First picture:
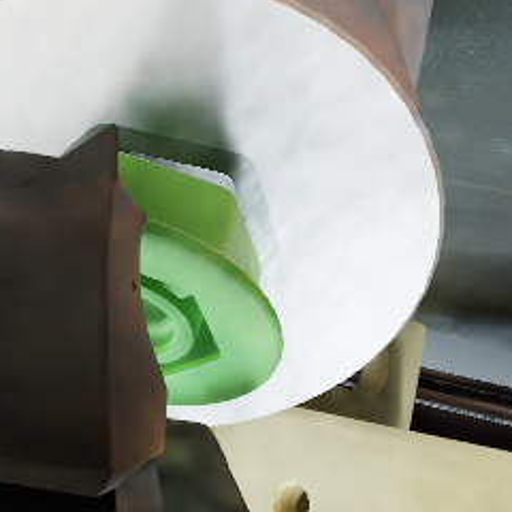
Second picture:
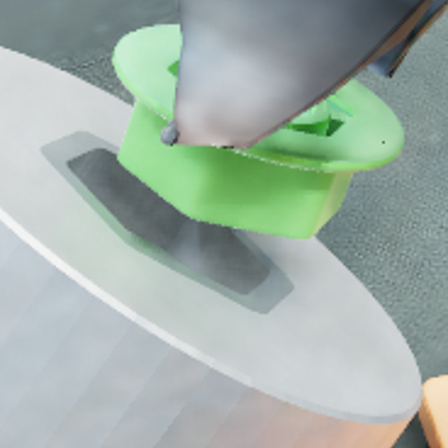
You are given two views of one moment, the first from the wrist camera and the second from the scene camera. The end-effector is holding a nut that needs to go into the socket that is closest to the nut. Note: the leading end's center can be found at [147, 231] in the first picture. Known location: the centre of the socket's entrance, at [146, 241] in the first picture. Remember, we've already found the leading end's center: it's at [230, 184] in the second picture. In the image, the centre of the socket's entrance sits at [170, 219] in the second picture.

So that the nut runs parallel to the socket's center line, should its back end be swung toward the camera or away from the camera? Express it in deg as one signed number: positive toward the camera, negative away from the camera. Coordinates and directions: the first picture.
+15
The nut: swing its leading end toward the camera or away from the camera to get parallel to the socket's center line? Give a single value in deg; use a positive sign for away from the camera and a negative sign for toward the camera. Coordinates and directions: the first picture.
+15
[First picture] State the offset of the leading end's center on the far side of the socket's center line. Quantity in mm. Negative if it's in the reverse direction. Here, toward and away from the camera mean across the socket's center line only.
-6
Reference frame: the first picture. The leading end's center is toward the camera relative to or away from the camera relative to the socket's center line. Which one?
toward
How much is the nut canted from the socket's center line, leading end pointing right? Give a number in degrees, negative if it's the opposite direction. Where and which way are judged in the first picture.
+9
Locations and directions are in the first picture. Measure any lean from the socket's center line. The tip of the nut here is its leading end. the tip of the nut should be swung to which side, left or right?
left
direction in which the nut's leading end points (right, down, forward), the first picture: [0.26, -0.73, 0.63]
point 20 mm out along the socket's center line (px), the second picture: [271, 79]
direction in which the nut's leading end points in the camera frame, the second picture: [-0.35, 0.90, 0.27]
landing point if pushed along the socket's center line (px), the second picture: [201, 224]
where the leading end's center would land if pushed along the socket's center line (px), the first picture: [151, 200]
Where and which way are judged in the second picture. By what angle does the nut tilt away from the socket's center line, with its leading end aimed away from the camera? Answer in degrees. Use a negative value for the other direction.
+8
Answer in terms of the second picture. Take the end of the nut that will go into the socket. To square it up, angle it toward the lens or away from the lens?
Toward the lens
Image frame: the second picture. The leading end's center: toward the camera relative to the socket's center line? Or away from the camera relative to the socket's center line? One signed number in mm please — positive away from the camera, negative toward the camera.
+6
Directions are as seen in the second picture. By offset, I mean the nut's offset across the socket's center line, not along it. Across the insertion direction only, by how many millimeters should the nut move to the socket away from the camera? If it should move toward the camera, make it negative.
-6 mm
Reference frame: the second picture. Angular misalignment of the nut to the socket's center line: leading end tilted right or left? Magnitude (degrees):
right, 15°
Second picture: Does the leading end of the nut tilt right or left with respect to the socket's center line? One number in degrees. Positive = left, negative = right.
-15
